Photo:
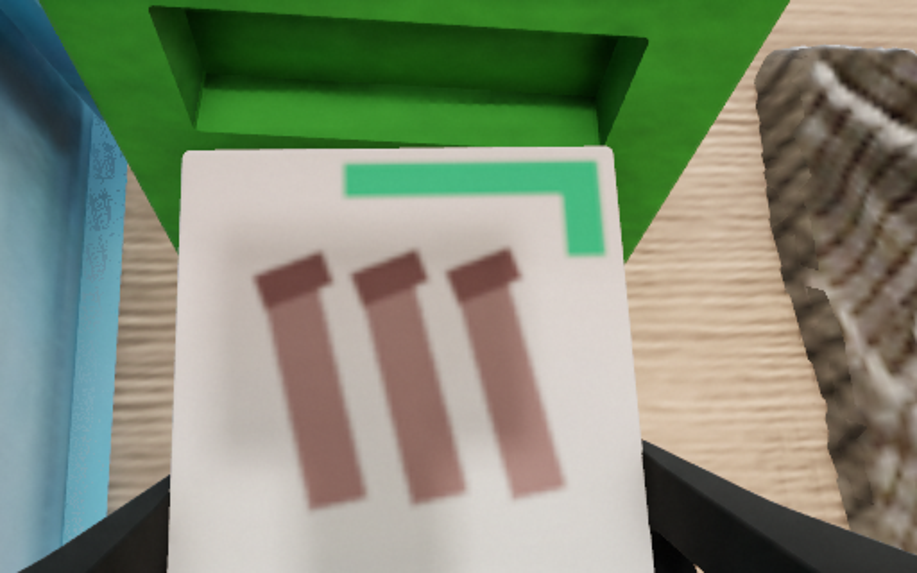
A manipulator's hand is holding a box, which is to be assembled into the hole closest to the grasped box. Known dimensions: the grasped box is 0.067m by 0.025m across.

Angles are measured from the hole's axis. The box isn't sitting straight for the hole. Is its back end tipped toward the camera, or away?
Away
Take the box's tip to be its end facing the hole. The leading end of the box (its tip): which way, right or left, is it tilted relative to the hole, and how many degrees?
Left, 4°
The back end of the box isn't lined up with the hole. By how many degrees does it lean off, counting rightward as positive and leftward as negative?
+4°
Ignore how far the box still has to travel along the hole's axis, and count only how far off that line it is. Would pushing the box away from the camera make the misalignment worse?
Yes
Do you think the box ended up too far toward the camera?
No
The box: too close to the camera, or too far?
Too far
